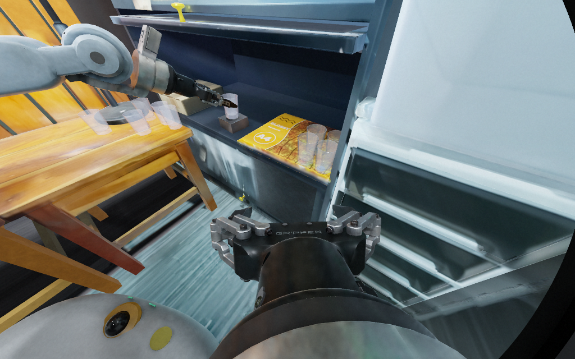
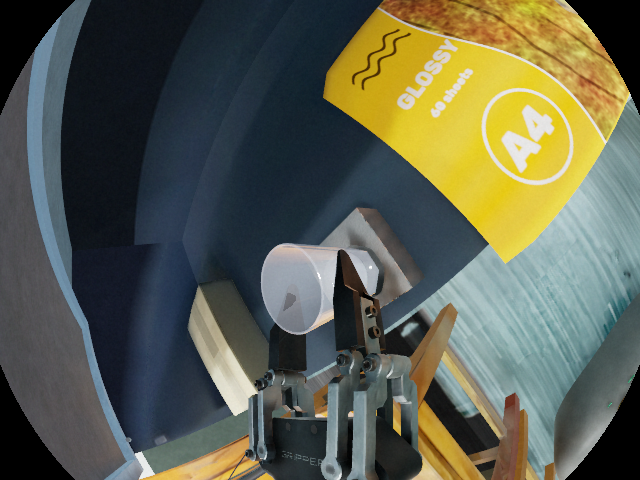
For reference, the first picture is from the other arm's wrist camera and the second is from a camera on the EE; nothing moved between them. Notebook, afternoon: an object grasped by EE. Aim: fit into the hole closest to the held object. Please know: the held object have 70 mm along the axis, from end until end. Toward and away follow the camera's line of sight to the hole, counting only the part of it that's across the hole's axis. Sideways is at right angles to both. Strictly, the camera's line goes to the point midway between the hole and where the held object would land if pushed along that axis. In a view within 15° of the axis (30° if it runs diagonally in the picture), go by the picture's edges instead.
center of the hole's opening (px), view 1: (232, 117)
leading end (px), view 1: (232, 116)
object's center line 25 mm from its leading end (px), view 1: (231, 109)
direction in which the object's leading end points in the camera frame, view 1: [-0.08, 0.73, 0.68]
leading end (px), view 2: (355, 274)
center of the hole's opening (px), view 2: (358, 274)
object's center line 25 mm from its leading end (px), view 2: (336, 279)
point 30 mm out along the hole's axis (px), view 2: (335, 282)
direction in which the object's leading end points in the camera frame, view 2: [0.65, -0.01, 0.76]
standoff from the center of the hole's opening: 3.5 mm
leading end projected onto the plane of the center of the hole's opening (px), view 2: (358, 274)
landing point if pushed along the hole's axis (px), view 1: (232, 117)

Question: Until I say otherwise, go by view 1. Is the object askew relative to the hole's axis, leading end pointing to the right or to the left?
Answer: left
